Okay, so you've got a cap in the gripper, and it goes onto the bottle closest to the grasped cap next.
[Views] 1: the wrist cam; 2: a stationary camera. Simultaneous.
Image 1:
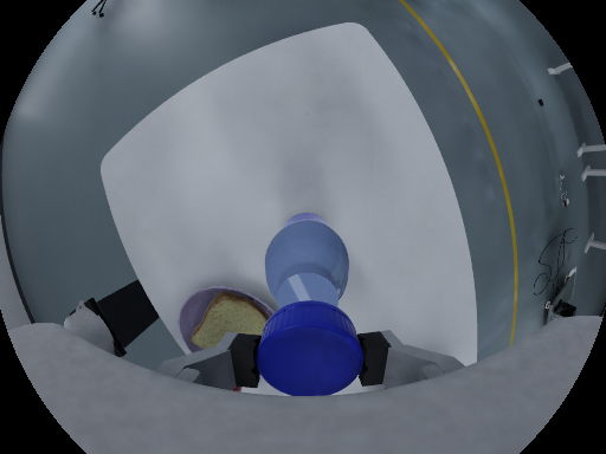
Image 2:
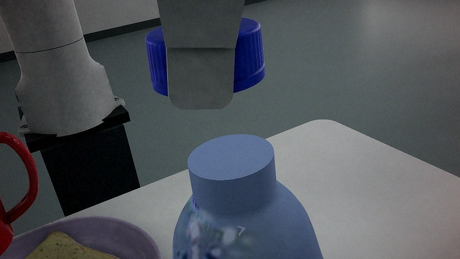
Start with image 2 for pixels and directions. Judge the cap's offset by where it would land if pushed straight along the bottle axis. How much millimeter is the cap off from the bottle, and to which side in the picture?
3.8 mm to the left

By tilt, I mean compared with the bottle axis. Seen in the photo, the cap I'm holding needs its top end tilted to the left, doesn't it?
Yes

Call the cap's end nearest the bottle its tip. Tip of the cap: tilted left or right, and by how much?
Left by 2°

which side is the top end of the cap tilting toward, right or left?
right
